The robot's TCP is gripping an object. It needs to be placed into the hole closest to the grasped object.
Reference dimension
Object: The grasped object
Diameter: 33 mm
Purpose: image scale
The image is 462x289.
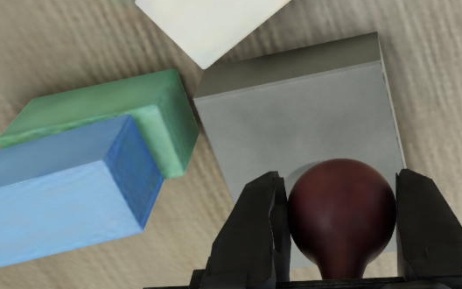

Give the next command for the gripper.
Swing the object's rear end 7 degrees closer to the camera, pivoting on its leading end. Shift the object 0.004 m left and 0.026 m farther from the camera. Then guide it straight in.
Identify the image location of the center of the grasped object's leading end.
[341, 192]
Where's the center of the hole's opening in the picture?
[328, 204]
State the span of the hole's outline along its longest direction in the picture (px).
105
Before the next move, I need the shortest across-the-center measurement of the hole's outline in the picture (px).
84
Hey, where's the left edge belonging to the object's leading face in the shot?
[294, 191]
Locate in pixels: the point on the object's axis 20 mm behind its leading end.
[341, 239]
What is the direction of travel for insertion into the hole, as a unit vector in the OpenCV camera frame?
[-0.02, -0.50, 0.87]
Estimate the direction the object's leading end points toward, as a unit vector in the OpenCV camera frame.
[-0.02, -0.59, 0.81]
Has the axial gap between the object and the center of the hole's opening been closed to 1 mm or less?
no
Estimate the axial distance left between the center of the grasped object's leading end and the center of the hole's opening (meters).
0.028
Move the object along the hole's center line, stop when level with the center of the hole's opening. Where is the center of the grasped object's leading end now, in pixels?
[341, 145]
